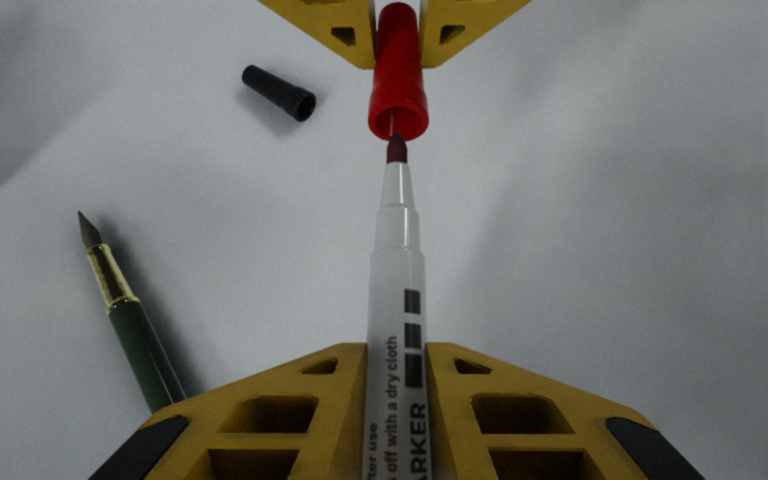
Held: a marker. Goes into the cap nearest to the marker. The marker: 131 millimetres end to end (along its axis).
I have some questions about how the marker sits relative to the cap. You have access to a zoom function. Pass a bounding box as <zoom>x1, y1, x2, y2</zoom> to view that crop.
<zoom>300, 40, 510, 250</zoom>
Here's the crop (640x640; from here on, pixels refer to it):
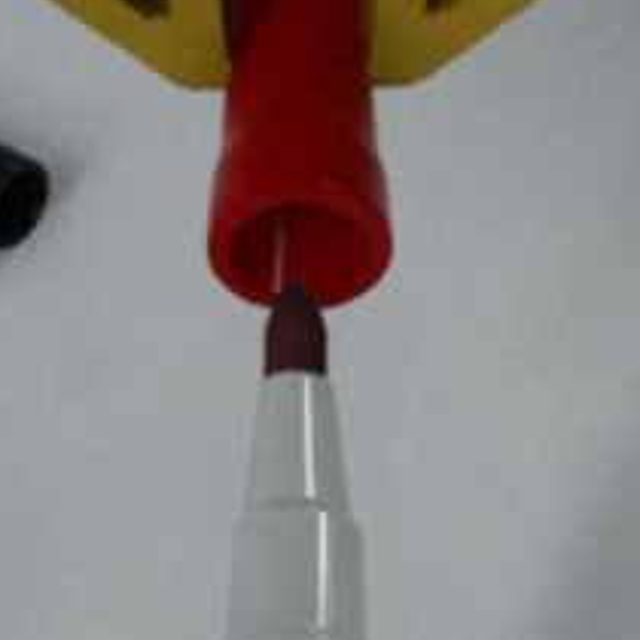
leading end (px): (295, 286)
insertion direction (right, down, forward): [0.01, -0.88, 0.47]
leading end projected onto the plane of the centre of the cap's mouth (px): (295, 250)
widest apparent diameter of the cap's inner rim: 140 px
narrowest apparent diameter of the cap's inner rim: 93 px
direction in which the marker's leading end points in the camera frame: [0.01, -0.93, 0.37]

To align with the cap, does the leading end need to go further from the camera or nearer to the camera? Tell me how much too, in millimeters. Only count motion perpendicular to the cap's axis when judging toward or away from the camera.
further, 0.5 mm

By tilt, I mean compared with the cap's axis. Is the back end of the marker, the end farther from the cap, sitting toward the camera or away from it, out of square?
Away from it
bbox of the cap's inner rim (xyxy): [230, 206, 370, 300]
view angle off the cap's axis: 49.6 deg
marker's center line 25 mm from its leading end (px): (295, 604)
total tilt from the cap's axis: 5.9 deg
